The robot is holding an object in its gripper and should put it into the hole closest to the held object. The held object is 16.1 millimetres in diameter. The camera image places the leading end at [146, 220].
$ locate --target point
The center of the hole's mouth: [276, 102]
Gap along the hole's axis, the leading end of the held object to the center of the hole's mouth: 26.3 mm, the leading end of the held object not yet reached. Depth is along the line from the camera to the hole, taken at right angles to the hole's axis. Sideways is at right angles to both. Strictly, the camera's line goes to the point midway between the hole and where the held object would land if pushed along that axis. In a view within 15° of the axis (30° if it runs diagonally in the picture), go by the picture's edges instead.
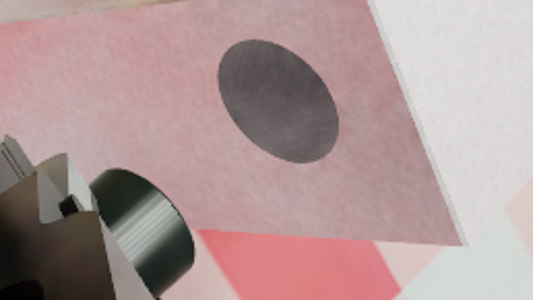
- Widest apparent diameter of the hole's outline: 145 px
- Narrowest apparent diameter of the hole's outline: 95 px
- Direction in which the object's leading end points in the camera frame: [0.70, -0.52, 0.48]
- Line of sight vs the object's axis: 60°
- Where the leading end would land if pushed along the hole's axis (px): [266, 113]
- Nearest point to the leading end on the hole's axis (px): [155, 209]
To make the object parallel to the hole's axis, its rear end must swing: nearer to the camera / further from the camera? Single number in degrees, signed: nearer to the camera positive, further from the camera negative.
4
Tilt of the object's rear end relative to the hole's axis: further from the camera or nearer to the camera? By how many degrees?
4° further
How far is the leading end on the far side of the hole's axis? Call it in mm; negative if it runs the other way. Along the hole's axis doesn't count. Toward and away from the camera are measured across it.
3.0
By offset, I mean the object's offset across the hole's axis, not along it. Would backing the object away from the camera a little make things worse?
Yes
